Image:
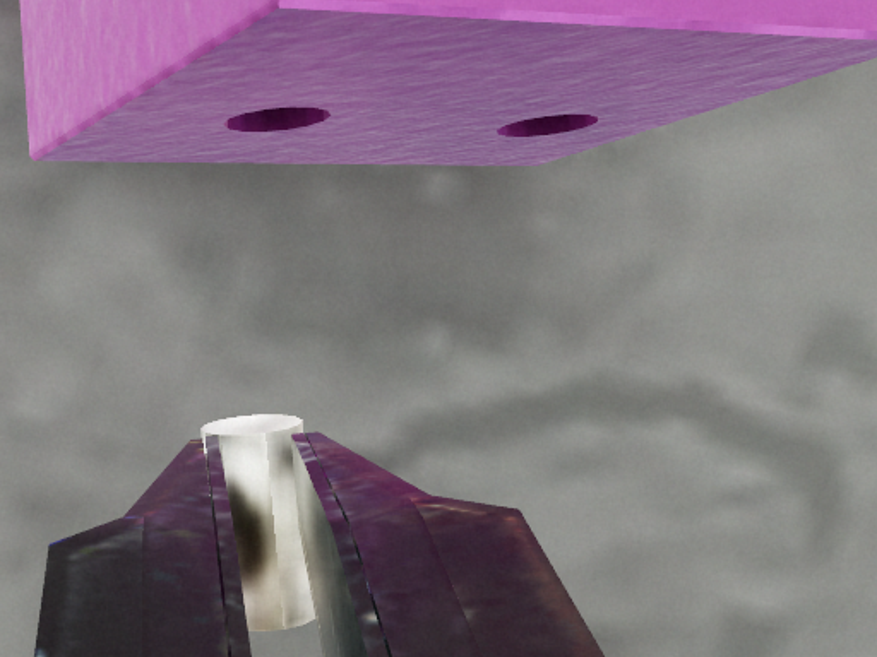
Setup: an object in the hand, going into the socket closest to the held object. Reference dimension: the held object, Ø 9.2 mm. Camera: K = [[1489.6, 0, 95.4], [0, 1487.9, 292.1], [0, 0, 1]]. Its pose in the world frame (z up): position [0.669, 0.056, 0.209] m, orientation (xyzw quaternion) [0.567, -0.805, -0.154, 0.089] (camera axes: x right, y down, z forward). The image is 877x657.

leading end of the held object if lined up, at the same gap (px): [302, 421]
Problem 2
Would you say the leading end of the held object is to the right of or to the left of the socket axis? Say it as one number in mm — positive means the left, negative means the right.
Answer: +4.6
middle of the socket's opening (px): [276, 119]
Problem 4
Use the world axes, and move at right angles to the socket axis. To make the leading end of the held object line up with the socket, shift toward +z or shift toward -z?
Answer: -z
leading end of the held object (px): [251, 424]
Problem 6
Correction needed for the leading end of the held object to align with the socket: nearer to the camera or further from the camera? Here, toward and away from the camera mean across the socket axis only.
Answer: further
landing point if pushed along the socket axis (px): [226, 109]
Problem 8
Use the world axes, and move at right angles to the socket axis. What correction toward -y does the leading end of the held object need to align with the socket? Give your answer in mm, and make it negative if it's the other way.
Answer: +4.1
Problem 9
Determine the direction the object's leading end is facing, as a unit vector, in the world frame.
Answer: [0.94, -0.23, -0.26]
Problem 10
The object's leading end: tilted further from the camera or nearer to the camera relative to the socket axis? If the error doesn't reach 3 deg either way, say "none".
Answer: nearer
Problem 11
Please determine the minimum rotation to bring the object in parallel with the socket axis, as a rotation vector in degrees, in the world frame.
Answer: [2, 11, -1]
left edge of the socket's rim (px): [223, 124]
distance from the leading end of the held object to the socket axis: 8.1 mm
